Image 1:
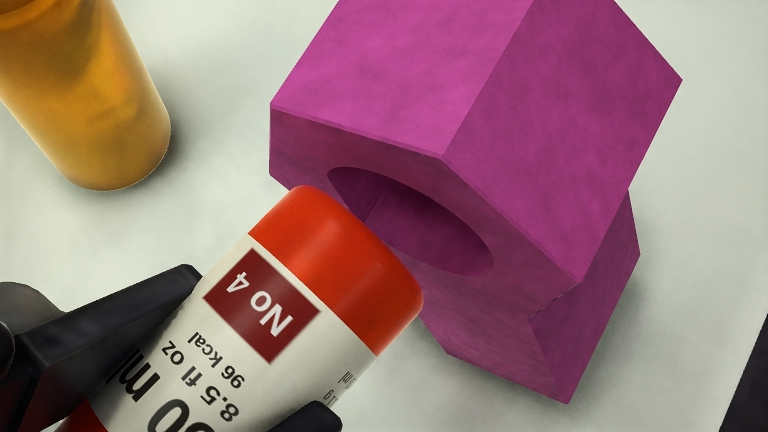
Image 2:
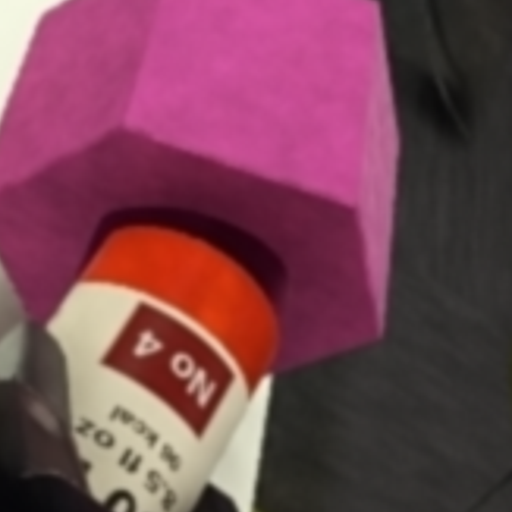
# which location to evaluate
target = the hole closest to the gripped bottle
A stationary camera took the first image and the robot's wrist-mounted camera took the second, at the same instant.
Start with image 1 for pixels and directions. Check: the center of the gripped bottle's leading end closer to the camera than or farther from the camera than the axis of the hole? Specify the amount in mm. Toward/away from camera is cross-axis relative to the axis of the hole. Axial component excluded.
closer, 8.5 mm
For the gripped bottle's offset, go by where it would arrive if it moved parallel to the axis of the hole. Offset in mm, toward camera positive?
8.5 mm
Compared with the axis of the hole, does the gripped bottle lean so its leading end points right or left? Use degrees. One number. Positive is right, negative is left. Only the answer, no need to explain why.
+13
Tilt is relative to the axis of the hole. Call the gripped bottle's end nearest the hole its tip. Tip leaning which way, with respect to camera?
Toward the camera.
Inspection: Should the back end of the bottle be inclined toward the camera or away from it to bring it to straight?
The back end should be inclined 9° toward the camera.
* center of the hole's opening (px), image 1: (407, 223)
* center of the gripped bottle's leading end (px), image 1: (367, 238)
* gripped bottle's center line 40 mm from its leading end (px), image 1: (213, 400)
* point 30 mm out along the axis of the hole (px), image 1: (330, 355)
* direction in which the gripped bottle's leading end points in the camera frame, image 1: [0.68, -0.72, 0.15]
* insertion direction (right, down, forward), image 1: [0.49, -0.82, 0.31]
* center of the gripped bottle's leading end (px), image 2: (187, 293)
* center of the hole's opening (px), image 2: (179, 277)
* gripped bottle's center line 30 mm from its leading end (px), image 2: (97, 440)
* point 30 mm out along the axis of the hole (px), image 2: (144, 433)
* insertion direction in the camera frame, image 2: [0.13, -0.63, 0.76]
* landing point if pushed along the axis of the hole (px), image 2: (197, 246)
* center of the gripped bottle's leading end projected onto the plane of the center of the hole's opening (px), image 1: (391, 197)
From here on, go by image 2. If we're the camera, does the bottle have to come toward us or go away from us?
away from us
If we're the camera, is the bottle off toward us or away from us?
toward us
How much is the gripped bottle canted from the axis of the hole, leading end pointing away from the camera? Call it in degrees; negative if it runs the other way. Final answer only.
+2
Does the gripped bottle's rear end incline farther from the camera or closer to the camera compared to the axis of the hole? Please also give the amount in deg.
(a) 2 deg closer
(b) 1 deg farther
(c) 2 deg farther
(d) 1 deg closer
a
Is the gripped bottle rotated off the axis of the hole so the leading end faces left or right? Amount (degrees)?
right, 16 deg
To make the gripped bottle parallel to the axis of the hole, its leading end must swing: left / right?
left
